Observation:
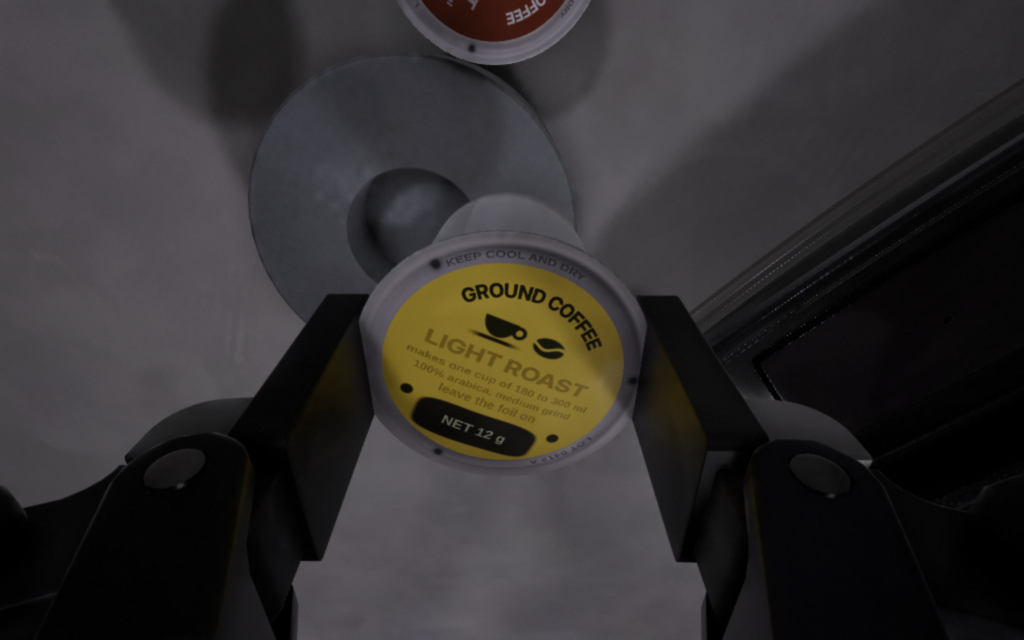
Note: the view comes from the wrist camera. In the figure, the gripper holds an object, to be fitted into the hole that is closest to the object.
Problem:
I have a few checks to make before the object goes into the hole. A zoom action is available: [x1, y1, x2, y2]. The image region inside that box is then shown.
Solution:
[140, 50, 710, 620]
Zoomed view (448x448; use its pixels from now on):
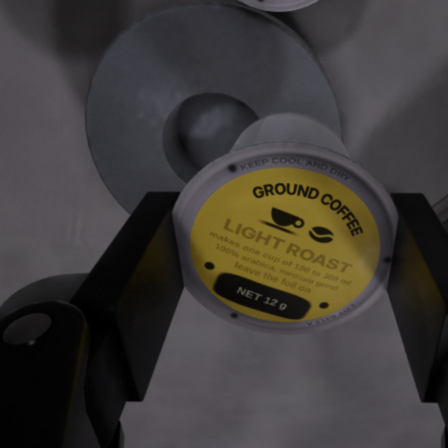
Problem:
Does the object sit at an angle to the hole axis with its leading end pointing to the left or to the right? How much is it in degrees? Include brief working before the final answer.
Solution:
Leading end at x=289, y=169
30 mm back along its center line: x=286, y=218
If it were straight, that would be at x=288, y=213
The difference has a component of 0.0 px to the left
At about 3.99 px/mm, that's 0.0 / 3.99 = 0.0 mm
Its tail end leans asin(0.0 / 30) = 0° that way
Final answer: 0°
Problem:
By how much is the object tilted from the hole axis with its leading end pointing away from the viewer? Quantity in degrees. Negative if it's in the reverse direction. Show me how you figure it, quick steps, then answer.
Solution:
If it were straight, the object would be seen about 21° from end-on
It's seen about 24° from end-on
Its tail end leans 24 - 21 = 3° away from the viewer, so its leading end points toward the viewer
Final answer: -3
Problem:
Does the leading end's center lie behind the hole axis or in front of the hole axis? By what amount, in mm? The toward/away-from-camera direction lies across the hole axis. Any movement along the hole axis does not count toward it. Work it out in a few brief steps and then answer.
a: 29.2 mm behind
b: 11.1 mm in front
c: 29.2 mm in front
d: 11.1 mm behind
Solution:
Leading end at x=289, y=169, hole at x=215, y=146
Gap along the axis ≈ 29.8 mm
Pushed straight in, it lands at x=289, y=140
Its miss has a component of 27.6 px toward the viewer
Scale that way ≈ 2.49 px/mm
Offset = 27.6 / 2.49 = 11.1 mm
Final answer: b
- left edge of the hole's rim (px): x=163, y=130
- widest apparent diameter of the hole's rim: 109 px
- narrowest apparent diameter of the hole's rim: 98 px
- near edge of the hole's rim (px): x=228, y=95
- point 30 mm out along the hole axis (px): x=199, y=176
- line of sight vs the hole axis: 21°
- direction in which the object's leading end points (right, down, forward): [0.01, -0.51, 0.86]
